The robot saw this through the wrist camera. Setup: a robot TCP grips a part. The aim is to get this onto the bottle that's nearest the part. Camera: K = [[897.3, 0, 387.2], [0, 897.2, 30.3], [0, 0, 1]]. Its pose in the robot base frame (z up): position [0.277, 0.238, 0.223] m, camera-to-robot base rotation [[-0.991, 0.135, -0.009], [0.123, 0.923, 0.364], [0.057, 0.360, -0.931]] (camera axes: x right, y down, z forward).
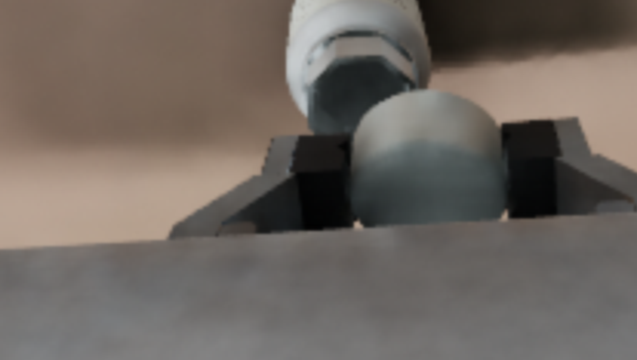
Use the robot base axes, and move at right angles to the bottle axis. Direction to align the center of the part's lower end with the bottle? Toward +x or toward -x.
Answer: +x
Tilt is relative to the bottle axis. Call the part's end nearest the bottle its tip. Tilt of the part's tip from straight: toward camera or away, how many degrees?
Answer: Toward, 14°
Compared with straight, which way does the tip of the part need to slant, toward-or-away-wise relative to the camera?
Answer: Away from the camera
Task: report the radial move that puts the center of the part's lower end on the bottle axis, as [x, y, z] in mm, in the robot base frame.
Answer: [12.2, -4.5, 0.0]
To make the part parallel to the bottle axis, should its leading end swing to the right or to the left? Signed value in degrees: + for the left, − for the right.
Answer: 8
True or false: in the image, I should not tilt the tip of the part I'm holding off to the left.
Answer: False
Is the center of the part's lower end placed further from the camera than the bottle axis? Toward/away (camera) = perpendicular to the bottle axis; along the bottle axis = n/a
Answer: yes
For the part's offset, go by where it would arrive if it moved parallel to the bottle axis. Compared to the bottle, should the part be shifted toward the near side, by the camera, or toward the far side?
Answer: Toward the near side, 4.5 mm.
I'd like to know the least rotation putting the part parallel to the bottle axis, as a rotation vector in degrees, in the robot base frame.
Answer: [14, -8, 0]
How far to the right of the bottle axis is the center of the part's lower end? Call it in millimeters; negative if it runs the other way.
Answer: 12.2
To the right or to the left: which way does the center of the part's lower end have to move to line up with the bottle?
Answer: left
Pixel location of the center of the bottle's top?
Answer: [361, 106]
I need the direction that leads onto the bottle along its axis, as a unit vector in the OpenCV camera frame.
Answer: [-0.06, -0.36, 0.93]
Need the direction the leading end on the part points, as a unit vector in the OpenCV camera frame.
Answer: [0.05, -0.58, 0.81]
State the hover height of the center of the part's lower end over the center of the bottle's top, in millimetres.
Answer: 13.1 mm
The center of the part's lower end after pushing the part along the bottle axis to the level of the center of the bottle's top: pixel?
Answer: [422, 117]
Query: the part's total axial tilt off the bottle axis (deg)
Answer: 16 deg
